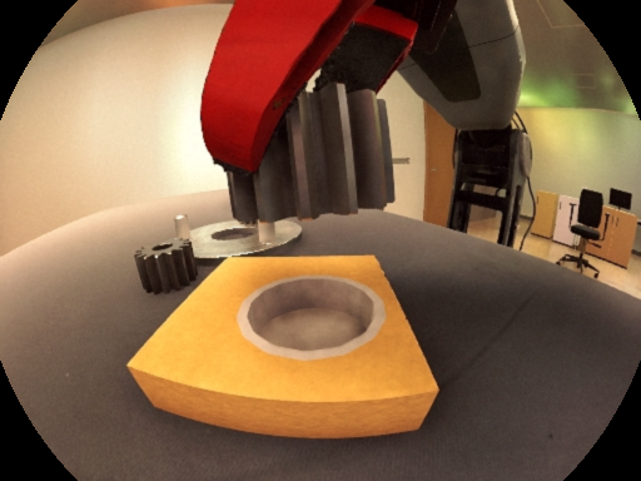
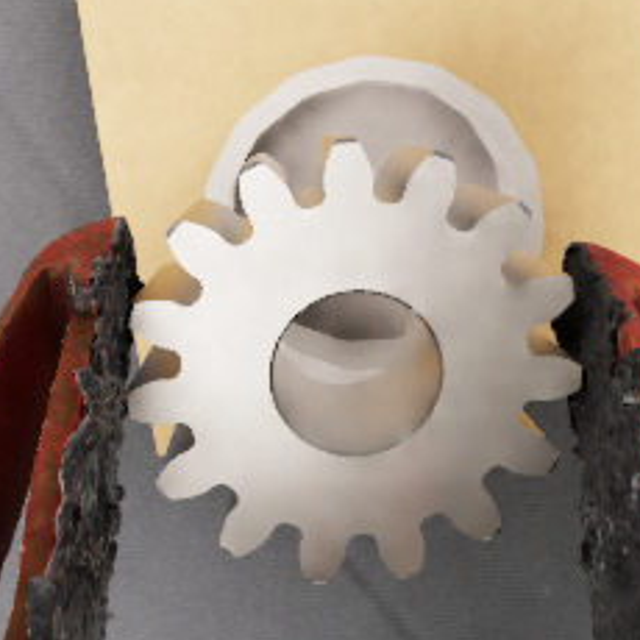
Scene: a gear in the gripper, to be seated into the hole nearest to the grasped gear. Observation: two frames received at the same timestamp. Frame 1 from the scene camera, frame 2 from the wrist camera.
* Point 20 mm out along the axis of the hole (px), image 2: (386, 258)
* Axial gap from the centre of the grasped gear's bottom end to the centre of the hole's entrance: 35.7 mm
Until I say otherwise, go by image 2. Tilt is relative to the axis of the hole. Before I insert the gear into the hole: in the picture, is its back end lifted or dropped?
Lifted
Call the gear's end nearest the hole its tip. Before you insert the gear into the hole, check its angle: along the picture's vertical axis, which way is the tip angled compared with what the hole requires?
Down
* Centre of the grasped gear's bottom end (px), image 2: (341, 320)
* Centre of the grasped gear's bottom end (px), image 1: (313, 205)
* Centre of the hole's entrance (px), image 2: (374, 229)
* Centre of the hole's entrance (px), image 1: (310, 306)
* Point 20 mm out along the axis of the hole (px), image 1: (308, 252)
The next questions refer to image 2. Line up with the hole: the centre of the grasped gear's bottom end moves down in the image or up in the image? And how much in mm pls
Up, 3.8 mm
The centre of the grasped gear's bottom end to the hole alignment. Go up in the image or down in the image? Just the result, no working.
Up
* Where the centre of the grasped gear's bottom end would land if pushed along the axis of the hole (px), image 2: (331, 254)
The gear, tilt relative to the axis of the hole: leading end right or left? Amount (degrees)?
Left, 1 deg
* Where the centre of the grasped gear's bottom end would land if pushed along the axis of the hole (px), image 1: (317, 318)
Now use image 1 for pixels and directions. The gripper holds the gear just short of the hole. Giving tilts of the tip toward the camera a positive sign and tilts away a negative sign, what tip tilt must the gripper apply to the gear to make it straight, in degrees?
-2°
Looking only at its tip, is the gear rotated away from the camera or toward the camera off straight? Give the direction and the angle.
Toward the camera, 2°
